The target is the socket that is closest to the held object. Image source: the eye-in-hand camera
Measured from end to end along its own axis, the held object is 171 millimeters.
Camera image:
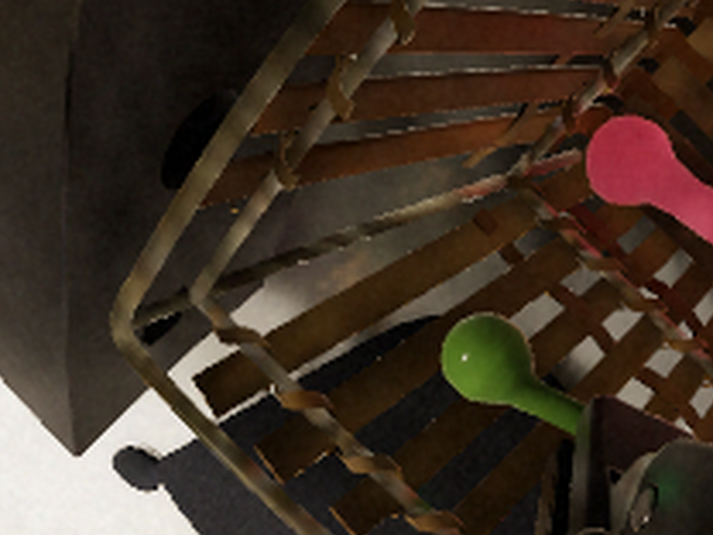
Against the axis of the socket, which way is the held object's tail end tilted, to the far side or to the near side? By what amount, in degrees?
far side, 3 deg
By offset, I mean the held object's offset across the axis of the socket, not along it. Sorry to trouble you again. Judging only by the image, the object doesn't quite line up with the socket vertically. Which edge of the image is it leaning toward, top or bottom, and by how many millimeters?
Top, 3.3 mm
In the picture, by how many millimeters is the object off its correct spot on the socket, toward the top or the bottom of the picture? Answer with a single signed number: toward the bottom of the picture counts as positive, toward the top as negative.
-3.3 mm
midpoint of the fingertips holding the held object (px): [622, 448]
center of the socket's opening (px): [200, 141]
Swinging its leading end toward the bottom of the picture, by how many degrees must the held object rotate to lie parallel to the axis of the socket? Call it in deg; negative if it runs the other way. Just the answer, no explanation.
+1
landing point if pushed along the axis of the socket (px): [220, 133]
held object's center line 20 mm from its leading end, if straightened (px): [545, 402]
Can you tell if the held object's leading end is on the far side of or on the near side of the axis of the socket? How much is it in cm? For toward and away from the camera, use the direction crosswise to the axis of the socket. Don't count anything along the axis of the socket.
far side, 0.44 cm
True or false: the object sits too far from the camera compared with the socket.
True
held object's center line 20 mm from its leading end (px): [542, 404]
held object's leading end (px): [452, 329]
